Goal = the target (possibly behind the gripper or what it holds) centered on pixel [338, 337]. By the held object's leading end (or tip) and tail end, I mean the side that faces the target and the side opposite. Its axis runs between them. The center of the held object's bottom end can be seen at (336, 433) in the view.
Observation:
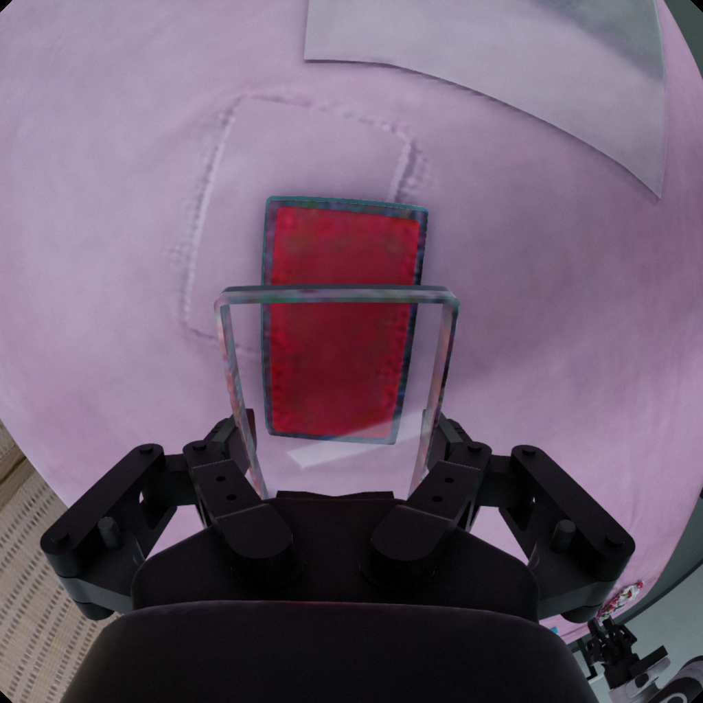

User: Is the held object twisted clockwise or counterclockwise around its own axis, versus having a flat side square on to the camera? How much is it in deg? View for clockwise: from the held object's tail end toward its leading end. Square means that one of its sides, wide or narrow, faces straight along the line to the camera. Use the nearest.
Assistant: 1 degree counterclockwise

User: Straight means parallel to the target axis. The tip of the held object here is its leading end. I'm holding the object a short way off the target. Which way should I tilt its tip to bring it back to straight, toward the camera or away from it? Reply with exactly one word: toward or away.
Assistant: away

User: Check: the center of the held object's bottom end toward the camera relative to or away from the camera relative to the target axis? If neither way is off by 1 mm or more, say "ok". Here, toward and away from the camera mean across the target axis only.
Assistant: away

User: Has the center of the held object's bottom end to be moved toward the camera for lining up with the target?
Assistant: yes

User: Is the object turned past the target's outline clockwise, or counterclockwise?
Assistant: counterclockwise

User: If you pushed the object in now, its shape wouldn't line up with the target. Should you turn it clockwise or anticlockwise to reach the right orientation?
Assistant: Turn it clockwise.
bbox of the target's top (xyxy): [265, 199, 429, 446]
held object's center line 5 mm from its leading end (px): (336, 442)
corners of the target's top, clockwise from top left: (265, 199), (429, 211), (396, 446), (266, 439)
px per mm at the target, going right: 2.1
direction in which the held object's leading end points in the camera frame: [-0.03, -0.51, 0.86]
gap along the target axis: 33.3 mm
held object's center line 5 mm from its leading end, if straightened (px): (336, 440)
